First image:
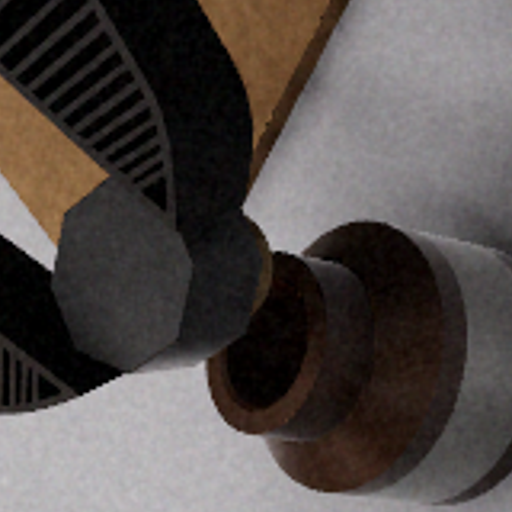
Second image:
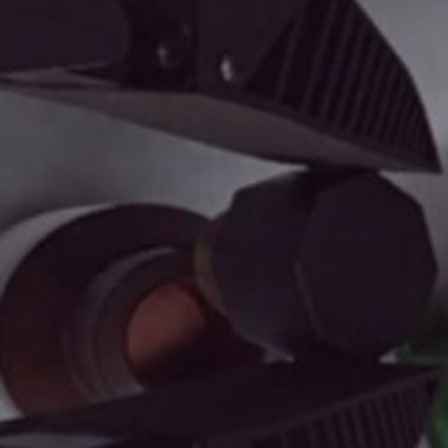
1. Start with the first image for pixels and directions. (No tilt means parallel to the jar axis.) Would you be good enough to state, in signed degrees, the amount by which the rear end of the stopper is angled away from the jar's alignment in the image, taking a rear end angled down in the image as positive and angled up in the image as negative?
+10°
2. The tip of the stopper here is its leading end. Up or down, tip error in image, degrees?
Up 10°
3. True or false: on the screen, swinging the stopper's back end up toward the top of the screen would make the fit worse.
False
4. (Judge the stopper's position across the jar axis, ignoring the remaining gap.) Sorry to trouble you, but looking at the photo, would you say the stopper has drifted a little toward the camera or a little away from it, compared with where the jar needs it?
toward
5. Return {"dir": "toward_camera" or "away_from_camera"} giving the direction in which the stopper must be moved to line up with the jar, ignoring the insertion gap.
{"dir": "away_from_camera"}
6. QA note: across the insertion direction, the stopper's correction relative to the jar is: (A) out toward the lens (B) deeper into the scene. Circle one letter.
B
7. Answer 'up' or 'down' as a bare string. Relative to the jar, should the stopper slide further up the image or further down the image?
down
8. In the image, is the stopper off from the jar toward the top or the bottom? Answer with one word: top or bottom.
top
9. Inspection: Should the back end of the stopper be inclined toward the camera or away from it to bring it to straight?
The back end should be inclined 14° away from the camera.
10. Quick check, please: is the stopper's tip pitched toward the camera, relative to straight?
No
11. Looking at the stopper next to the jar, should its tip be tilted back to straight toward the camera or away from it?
Its tip should be tilted back toward the camera.
